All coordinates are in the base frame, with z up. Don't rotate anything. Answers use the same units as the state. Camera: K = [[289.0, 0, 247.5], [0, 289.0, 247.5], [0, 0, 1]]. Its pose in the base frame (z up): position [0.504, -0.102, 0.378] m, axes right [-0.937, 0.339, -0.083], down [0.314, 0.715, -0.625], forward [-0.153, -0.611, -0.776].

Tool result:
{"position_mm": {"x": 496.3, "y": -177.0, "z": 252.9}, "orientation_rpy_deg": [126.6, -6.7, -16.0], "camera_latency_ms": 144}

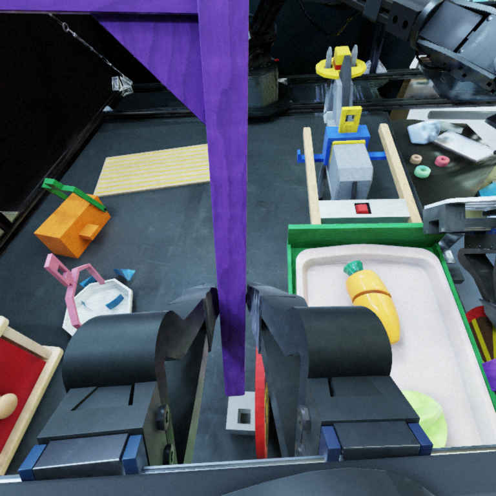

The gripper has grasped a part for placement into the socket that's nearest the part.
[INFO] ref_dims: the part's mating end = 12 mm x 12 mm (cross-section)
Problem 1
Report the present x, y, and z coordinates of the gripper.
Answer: {"x": 496.3, "y": -177.0, "z": 252.9}
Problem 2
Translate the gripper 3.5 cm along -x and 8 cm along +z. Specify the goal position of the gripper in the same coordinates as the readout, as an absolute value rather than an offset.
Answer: {"x": 461.3, "y": -177.0, "z": 332.9}
